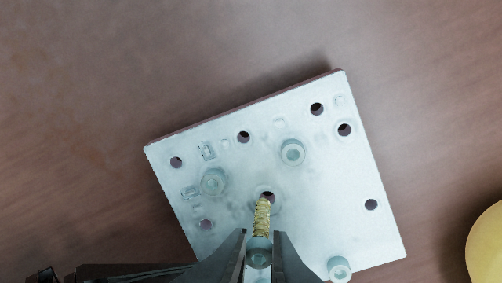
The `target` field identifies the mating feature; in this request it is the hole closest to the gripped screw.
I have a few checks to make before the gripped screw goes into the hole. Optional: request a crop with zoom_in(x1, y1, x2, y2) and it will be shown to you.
zoom_in(210, 150, 310, 250)
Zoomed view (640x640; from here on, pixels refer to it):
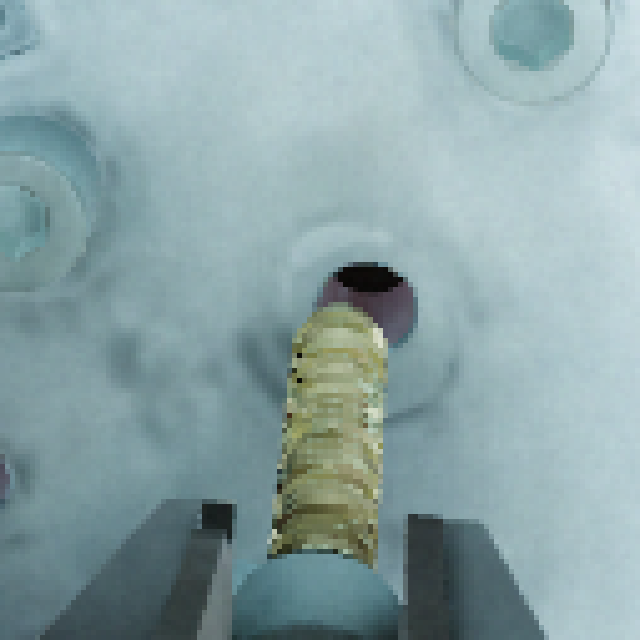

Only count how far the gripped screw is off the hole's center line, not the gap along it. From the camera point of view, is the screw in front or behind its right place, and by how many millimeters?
Behind, 1.6 mm

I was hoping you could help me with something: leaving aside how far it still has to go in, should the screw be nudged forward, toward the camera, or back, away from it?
forward

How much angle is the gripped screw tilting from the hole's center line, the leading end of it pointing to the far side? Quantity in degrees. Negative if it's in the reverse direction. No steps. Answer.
-8.9

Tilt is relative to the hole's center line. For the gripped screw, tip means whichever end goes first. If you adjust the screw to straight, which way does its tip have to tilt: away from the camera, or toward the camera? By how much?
Away from the camera, 8.9 degrees
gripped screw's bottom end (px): (338, 336)
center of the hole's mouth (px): (366, 309)
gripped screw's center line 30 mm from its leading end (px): (319, 570)
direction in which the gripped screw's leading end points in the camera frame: [0.08, -0.42, 0.91]
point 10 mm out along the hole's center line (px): (363, 361)
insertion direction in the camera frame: [0.07, -0.27, 0.96]
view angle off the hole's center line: 24.4°
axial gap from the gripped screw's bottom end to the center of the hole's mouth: 2.4 mm
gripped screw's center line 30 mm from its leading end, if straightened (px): (324, 515)
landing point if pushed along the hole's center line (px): (339, 324)
